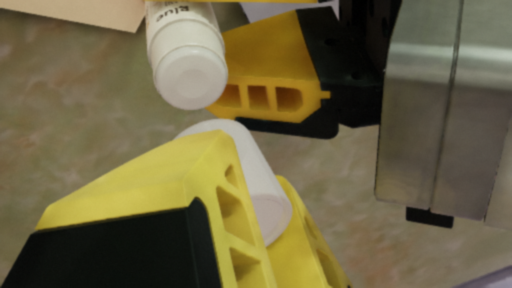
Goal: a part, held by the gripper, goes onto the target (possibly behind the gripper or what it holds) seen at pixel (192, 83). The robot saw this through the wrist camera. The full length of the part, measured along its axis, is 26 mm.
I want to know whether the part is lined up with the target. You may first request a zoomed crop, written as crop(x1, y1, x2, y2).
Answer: crop(80, 0, 290, 210)
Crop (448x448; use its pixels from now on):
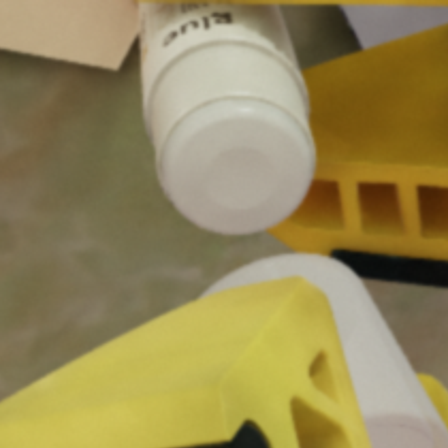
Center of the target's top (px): (239, 178)
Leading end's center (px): (273, 329)
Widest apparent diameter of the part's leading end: 202 px
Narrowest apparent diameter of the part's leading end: 132 px
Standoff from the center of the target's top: 22.3 mm
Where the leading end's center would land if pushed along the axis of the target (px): (256, 231)
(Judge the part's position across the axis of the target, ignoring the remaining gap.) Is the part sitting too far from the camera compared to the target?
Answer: Yes
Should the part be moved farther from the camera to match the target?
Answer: No
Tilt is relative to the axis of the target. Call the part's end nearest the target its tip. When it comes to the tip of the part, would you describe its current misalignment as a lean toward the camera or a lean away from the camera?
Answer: Toward
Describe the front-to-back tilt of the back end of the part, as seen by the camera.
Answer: Leaning away from the camera
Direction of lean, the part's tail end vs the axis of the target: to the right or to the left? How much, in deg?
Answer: Right, 11°
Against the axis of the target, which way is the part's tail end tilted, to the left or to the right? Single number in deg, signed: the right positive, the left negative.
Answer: +11
